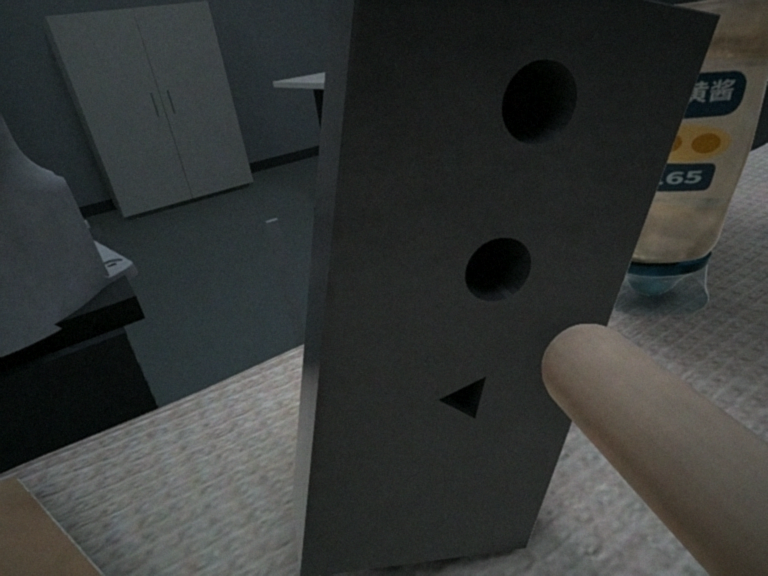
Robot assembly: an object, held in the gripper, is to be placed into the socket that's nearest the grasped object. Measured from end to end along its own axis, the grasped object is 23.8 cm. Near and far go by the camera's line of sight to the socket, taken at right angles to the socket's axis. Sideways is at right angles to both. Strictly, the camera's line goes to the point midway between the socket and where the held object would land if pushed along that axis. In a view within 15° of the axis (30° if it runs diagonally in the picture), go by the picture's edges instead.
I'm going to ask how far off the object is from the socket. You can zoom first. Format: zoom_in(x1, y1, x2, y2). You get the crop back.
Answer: zoom_in(348, 156, 768, 576)
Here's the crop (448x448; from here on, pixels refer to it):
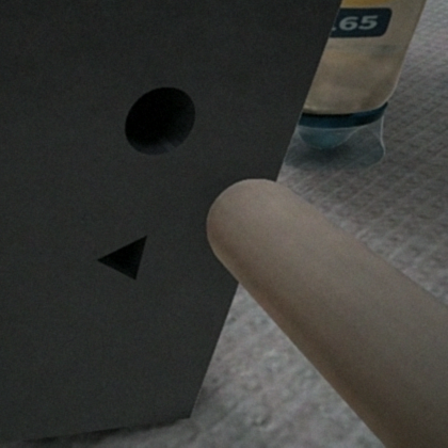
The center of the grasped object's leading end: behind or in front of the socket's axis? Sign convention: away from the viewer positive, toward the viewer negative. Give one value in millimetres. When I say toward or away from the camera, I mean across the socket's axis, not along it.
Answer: -0.3
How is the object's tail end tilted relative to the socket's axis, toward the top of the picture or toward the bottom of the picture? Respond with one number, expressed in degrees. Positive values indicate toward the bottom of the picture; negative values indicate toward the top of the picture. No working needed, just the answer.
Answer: -2.1
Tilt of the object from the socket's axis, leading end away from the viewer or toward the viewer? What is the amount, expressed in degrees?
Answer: 2.1° away
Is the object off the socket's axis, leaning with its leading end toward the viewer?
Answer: No
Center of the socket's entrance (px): (160, 122)
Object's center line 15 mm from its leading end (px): (299, 265)
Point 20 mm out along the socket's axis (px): (208, 165)
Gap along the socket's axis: 32.4 mm
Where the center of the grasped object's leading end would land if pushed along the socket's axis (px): (153, 127)
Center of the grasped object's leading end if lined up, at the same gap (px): (247, 202)
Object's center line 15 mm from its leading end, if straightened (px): (298, 269)
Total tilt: 2.9°
